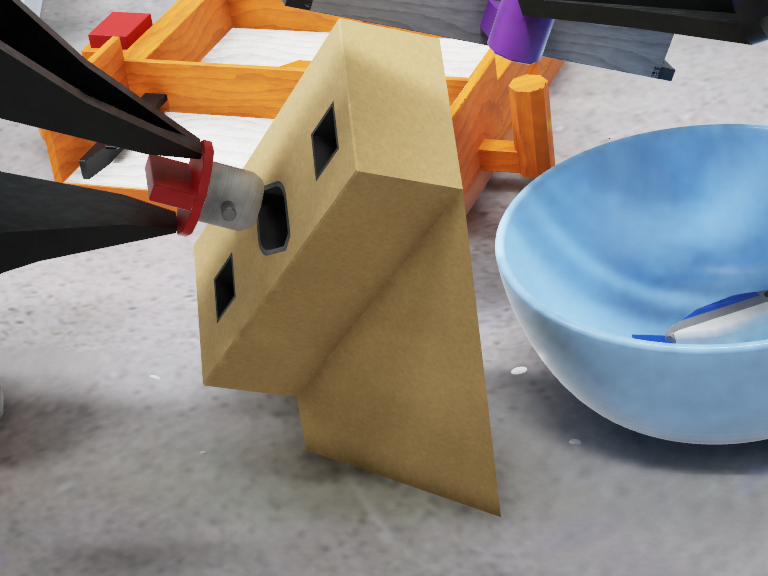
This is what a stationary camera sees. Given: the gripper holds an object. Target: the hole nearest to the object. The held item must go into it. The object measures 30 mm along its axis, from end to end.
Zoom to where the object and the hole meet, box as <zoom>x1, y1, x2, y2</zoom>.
<zoom>130, 90, 340, 300</zoom>
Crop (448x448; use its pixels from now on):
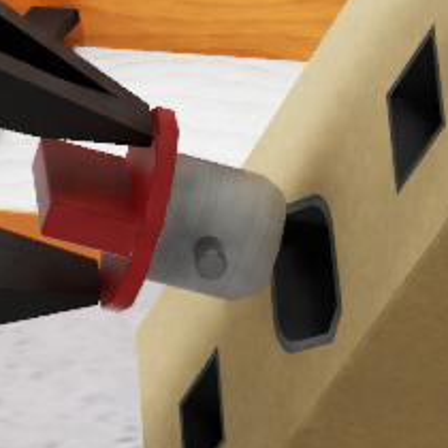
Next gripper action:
Tilt the object's rear end 5° toward the bottom of the picture and 8° to the near side, pivoting on its leading end. Move the object 3.2 mm toward the bottom of the picture and 3.5 mm to the far side. Then guide it straight in.
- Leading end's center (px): x=269, y=243
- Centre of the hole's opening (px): x=303, y=273
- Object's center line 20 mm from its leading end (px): x=119, y=205
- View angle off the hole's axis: 70°
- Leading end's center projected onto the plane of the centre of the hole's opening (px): x=316, y=251
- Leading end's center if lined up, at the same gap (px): x=256, y=266
